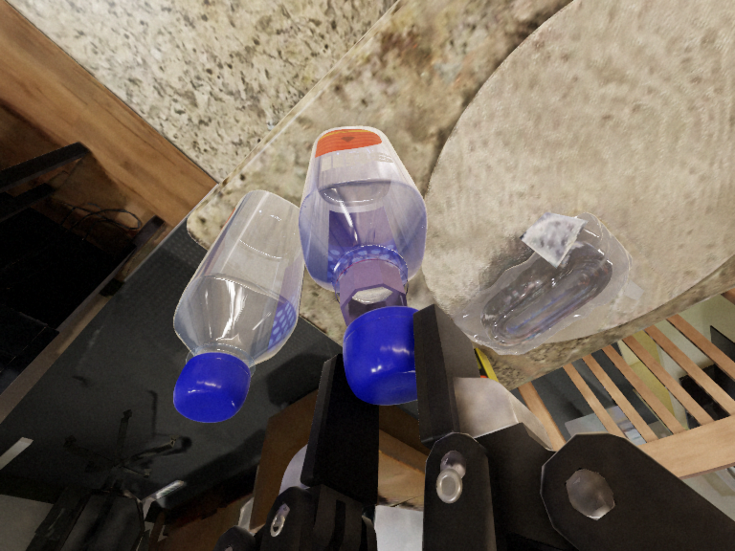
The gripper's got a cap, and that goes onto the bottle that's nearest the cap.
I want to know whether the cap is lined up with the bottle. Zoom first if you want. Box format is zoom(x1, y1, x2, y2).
zoom(320, 240, 480, 400)
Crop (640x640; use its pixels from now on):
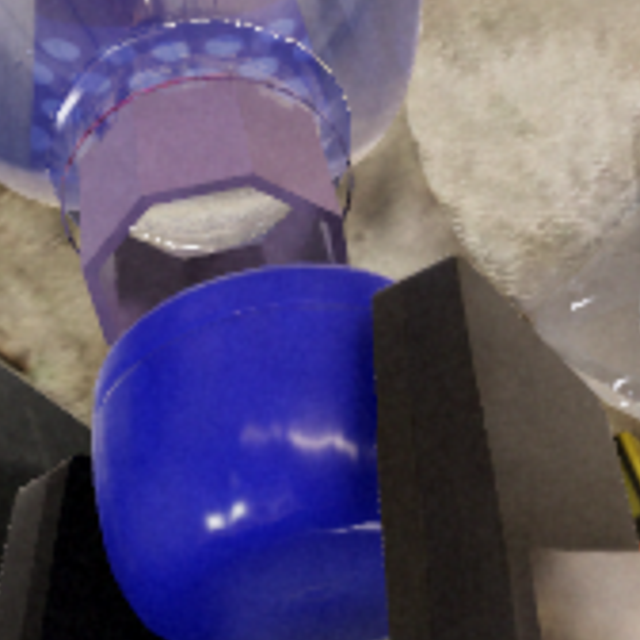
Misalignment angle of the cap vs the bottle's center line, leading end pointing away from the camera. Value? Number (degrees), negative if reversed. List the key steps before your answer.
Leading end at (272, 367)
20 mm back along its center line: (315, 593)
If it were straight, that would be at (310, 569)
The difference has a component of 28.6 px further from the camera
At about 7.81 px/mm, that's 28.6 / 7.81 = 3.7 mm
Its rear end leans asin(3.7 / 20) = 11° that way, so its leading end points nearer to the camera
=> -11
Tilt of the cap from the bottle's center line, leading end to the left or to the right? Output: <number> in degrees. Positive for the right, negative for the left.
0
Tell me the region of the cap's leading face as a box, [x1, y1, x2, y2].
[93, 255, 447, 458]
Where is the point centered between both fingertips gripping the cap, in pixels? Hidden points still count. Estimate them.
(296, 447)
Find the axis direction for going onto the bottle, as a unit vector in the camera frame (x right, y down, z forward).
[-0.09, -0.59, 0.80]
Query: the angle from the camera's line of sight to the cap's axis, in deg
58
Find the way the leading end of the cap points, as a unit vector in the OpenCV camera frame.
[-0.12, -0.73, 0.68]
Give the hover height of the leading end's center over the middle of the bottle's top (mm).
12.4
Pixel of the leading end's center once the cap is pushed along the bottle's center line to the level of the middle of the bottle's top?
(253, 270)
